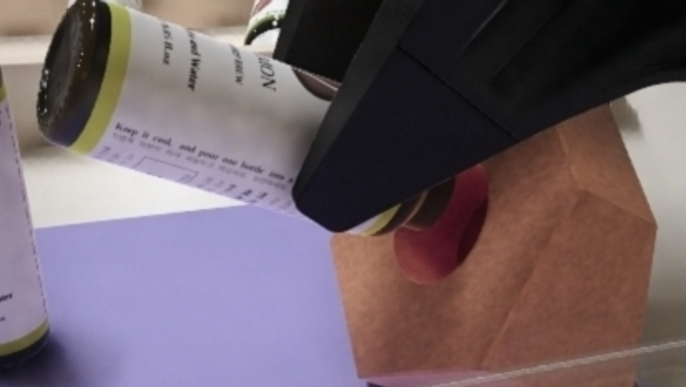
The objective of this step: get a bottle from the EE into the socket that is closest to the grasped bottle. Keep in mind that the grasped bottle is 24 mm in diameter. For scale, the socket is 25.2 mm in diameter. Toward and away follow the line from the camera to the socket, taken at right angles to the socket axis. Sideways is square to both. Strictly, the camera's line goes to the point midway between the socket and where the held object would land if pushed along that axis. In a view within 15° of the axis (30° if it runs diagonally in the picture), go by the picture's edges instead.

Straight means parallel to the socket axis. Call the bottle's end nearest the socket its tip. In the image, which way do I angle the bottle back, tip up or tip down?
Tip down
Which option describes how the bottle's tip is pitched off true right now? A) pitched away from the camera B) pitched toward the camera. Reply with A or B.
B
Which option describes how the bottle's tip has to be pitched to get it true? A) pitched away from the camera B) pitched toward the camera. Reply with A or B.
A
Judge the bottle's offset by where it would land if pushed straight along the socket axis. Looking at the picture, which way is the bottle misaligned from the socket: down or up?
Up
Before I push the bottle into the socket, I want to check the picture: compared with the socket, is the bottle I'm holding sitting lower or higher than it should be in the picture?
higher
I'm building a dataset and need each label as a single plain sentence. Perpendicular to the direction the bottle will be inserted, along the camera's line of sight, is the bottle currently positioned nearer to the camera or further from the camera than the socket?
It is positioned nearer to the camera.
